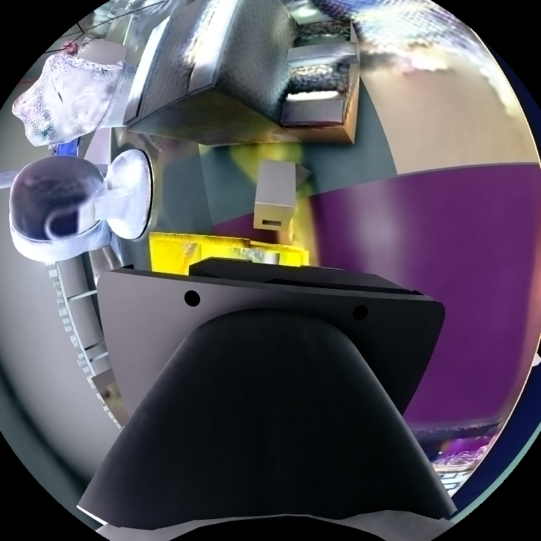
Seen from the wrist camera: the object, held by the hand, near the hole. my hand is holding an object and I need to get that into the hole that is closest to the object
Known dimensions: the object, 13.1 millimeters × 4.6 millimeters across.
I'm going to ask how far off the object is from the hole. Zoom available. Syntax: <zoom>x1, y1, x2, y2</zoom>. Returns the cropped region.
<zoom>230, 200, 330, 300</zoom>
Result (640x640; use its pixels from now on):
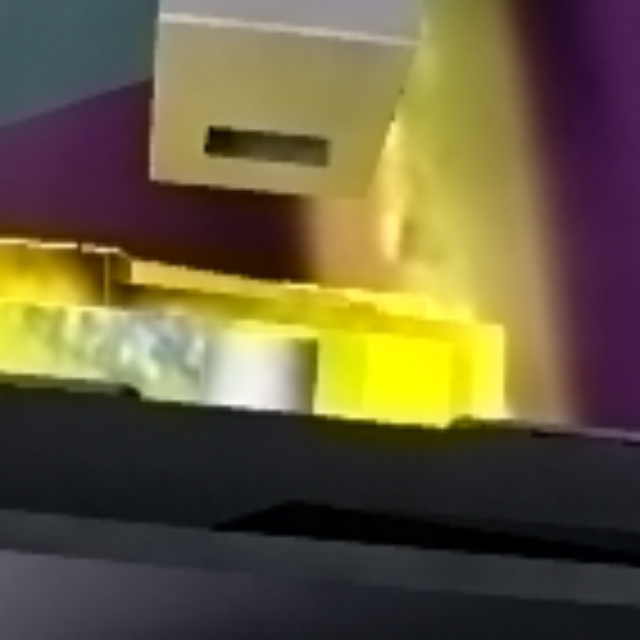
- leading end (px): (262, 341)
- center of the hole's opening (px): (270, 147)
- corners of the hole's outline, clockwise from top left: (207, 125), (338, 139), (330, 167), (203, 155)
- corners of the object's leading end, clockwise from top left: (205, 330), (320, 340), (318, 351), (206, 342)
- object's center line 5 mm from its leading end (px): (259, 383)
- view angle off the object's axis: 74°
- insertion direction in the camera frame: [0.06, -0.95, 0.32]
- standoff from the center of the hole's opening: 23.5 mm
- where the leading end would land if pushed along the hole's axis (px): (273, 164)
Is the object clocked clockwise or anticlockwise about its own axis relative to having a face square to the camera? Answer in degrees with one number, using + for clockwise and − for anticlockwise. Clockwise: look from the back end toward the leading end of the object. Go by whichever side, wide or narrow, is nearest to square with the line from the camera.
-1
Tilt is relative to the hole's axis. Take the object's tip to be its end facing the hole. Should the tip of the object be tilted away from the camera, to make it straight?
Yes
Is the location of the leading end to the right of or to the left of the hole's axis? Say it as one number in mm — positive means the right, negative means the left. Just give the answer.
0.6
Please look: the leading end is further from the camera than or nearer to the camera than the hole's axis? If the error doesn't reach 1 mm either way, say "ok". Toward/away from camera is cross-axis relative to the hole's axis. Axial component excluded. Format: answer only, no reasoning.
further
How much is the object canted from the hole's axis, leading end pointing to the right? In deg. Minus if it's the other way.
1
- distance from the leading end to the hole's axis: 4.1 mm
